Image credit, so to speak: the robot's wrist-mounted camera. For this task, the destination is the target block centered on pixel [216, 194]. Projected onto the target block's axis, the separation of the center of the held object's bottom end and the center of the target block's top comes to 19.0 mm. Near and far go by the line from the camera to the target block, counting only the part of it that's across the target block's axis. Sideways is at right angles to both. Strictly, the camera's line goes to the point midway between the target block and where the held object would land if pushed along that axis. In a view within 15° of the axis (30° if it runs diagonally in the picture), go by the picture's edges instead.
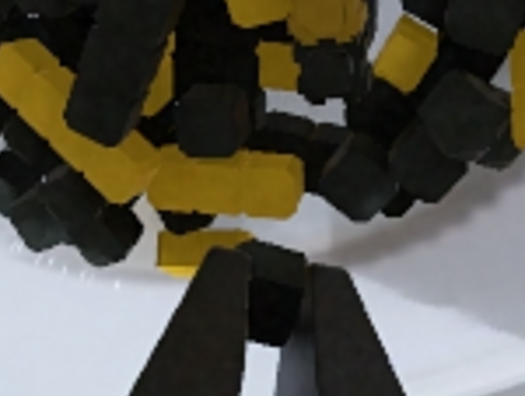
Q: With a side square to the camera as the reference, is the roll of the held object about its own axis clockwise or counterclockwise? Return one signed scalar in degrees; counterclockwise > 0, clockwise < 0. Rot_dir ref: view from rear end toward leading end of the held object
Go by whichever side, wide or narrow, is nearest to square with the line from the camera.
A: -23
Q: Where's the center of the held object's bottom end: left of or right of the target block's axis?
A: Right
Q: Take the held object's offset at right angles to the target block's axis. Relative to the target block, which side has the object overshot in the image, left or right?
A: Right
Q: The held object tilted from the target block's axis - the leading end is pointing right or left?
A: Left
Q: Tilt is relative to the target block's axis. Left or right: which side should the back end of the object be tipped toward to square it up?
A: Left
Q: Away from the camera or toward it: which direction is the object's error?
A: Toward the camera.
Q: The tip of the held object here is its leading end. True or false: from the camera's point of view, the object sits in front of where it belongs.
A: True
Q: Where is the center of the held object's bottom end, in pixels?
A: (264, 275)
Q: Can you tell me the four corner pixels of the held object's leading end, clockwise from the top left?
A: (240, 234), (315, 255), (285, 312), (214, 293)
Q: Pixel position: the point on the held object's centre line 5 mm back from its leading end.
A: (265, 304)
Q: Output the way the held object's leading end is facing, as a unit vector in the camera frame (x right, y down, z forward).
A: [0.01, -0.41, 0.91]
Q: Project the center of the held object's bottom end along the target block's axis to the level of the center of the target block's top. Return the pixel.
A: (296, 195)
